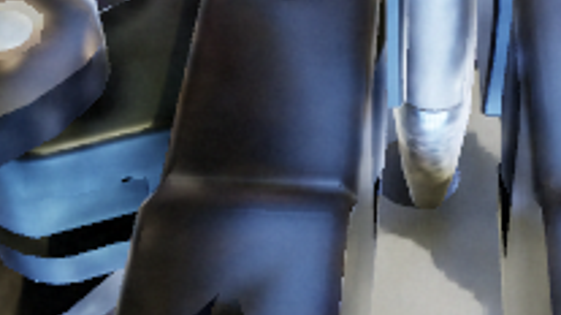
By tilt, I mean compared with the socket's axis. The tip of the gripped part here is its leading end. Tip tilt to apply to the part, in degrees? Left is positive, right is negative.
+5°
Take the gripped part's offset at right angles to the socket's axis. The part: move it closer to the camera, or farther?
Farther
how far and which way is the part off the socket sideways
2 mm right
